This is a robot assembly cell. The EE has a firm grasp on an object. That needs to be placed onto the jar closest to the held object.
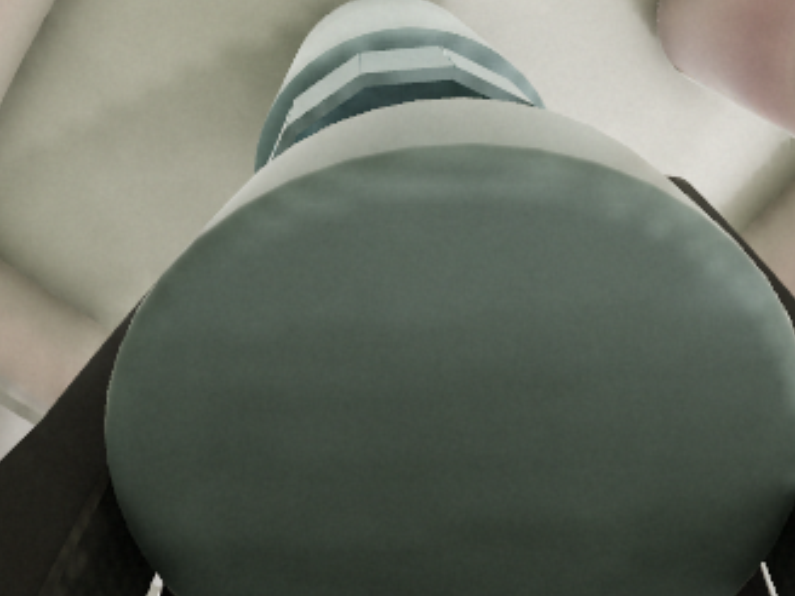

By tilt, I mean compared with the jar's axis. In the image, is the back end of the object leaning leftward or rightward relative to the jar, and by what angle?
Leftward, 6°
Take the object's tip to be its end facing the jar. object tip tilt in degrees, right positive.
6
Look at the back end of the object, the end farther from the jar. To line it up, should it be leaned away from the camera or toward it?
Away
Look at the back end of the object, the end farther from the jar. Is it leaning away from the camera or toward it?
Toward it
